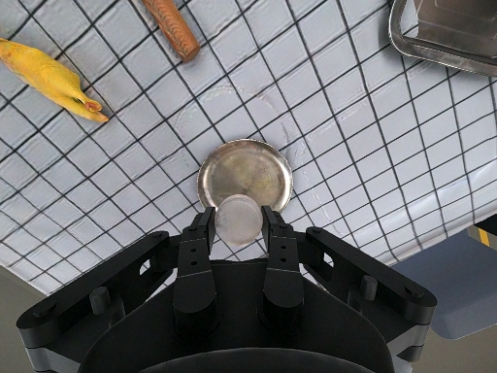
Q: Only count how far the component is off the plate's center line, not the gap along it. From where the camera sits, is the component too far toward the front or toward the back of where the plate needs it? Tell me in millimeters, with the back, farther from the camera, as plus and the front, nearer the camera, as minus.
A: -17.2 mm

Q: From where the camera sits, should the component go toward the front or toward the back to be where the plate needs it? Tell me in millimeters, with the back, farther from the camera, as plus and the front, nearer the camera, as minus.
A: +17.2 mm

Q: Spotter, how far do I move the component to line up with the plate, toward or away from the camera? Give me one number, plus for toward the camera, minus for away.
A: -17.2 mm

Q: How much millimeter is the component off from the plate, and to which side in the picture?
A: 9.6 mm to the left

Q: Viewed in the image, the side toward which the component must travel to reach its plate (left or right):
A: Right

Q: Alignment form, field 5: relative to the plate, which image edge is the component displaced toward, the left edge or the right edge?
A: Left edge

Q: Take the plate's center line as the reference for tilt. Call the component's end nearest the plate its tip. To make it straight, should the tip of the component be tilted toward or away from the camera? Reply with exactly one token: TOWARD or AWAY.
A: TOWARD
